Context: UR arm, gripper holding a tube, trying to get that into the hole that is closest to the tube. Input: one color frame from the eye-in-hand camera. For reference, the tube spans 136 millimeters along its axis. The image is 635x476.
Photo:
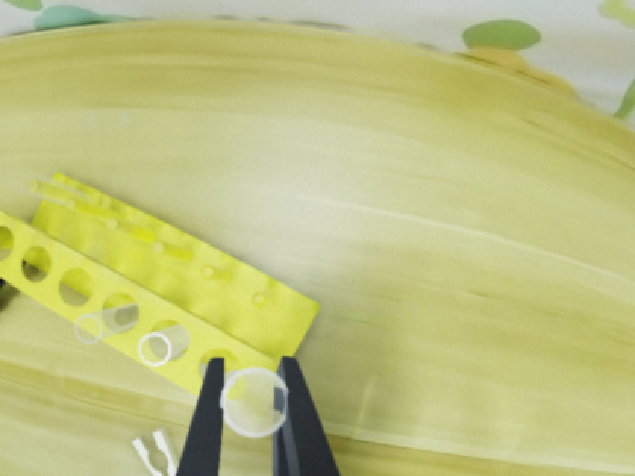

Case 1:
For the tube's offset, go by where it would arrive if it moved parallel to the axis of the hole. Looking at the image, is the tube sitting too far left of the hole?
No
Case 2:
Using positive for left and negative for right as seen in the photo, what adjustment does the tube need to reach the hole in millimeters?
+8 mm
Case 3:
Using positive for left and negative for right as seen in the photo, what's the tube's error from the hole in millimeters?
-8 mm
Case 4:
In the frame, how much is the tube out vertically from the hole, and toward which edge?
6 mm, toward the bottom edge
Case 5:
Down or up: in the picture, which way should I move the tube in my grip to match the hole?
up
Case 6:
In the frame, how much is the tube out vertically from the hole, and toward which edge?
6 mm, toward the bottom edge
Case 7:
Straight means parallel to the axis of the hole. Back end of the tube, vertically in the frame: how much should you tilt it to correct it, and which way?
11°, down
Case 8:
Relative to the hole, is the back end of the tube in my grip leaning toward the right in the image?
Yes
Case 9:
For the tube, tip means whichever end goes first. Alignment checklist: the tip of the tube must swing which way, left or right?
right
